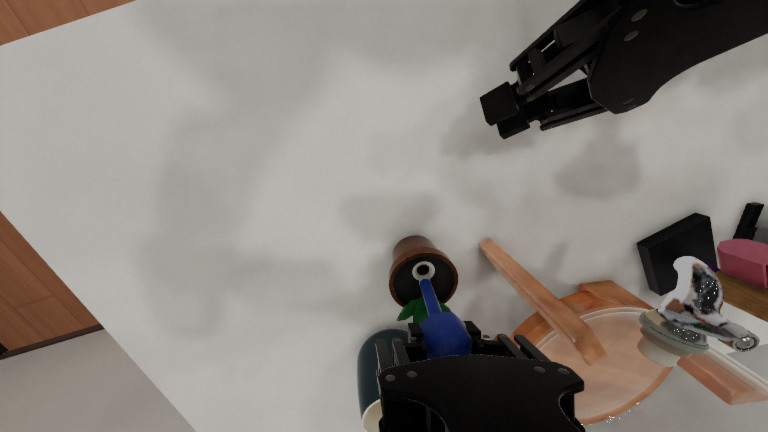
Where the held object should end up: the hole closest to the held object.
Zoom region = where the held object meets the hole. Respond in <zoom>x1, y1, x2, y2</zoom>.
<zoom>370, 240, 470, 340</zoom>
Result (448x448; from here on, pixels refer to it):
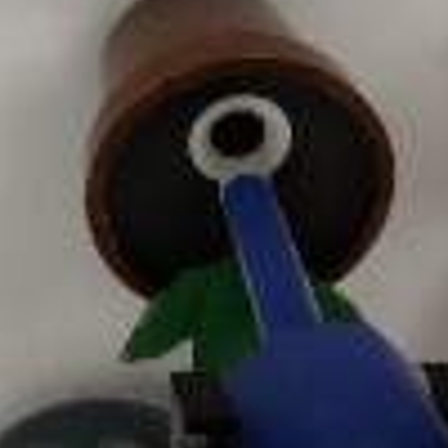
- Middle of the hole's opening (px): (240, 140)
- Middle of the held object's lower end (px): (240, 176)
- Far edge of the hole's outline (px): (250, 168)
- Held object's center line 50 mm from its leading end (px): (295, 337)
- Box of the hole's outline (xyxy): [205, 110, 274, 170]
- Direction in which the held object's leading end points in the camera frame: [-0.04, -0.32, 0.95]
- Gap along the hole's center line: 0.0031 m
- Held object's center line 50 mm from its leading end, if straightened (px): (300, 345)
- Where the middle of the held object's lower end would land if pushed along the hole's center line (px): (237, 167)
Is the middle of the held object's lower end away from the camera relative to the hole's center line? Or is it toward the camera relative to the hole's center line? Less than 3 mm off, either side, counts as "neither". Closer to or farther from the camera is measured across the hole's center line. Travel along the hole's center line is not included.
Away
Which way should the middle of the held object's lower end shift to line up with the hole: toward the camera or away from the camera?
Toward
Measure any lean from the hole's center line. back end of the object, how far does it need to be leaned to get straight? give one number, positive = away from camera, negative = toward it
+2.1°
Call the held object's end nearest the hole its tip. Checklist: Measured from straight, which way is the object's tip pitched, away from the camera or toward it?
The tip is pitched 2.1° away from the camera.
